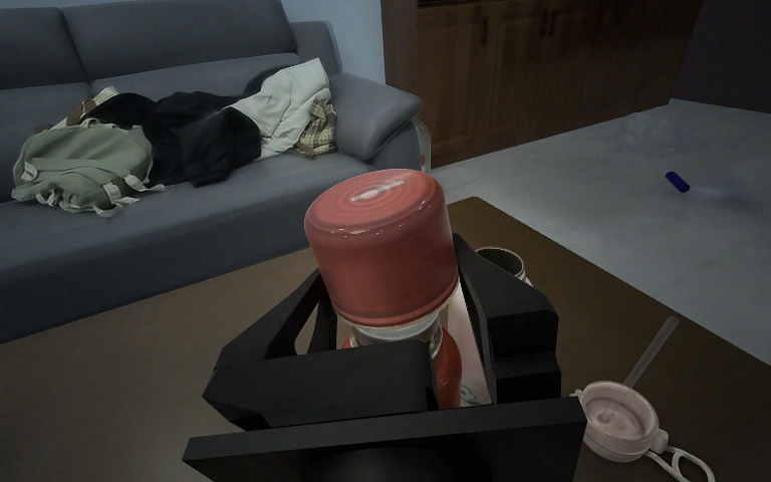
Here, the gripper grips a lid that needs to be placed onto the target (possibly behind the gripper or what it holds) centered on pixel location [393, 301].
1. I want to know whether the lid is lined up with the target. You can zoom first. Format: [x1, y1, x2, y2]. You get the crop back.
[230, 100, 570, 440]
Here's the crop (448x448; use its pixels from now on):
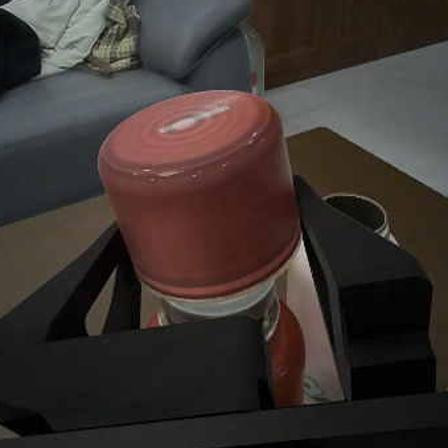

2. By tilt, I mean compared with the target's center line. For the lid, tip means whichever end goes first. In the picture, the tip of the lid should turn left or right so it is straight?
left

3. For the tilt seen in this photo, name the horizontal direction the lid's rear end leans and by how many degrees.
Left, 9°

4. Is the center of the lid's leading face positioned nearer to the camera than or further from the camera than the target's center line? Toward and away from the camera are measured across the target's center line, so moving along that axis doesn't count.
Nearer

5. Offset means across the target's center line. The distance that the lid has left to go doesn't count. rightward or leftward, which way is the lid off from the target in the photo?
rightward

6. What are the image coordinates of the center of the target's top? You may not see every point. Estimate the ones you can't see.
[215, 265]

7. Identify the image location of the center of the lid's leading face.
[216, 241]

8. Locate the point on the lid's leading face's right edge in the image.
[301, 224]

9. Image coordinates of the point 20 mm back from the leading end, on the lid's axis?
[204, 197]

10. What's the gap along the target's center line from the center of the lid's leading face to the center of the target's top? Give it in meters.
0.0249 m

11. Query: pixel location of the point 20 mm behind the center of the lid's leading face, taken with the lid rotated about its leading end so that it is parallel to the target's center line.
[213, 196]

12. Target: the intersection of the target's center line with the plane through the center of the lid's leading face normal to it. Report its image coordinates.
[212, 218]

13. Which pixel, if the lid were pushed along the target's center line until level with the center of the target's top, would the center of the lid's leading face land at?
[219, 289]
